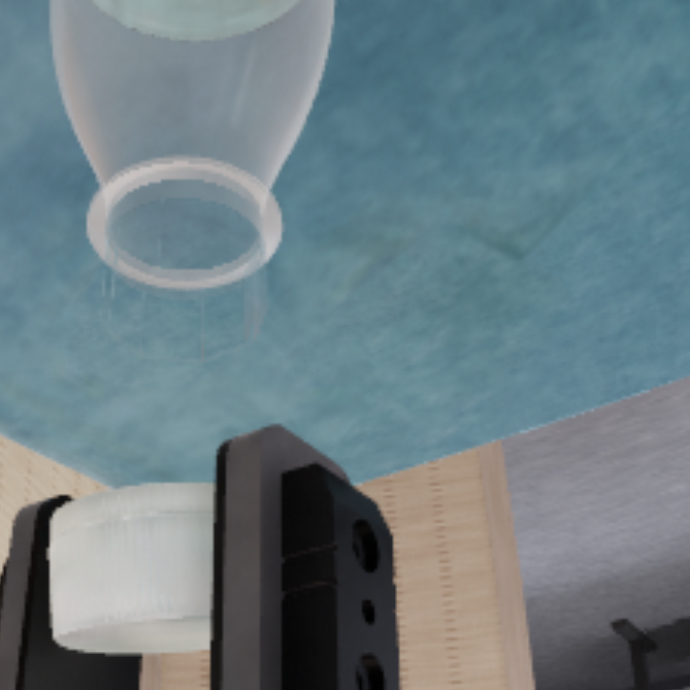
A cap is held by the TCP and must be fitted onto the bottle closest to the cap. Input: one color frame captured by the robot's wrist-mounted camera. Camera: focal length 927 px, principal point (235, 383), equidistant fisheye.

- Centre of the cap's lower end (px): (164, 516)
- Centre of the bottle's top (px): (181, 318)
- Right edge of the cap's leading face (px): (277, 509)
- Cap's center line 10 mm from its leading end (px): (169, 589)
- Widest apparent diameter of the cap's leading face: 228 px
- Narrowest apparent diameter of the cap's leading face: 61 px
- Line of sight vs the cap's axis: 74°
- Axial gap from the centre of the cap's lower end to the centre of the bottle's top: 31 mm
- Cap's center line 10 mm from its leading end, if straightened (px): (163, 587)
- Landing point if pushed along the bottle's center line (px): (171, 325)
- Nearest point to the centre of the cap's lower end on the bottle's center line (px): (176, 511)
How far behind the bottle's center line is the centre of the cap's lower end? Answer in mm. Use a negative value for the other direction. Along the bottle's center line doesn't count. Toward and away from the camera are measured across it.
2
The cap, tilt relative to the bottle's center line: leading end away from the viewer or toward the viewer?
Toward
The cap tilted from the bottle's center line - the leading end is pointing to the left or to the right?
Left
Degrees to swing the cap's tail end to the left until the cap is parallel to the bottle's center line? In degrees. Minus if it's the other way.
5
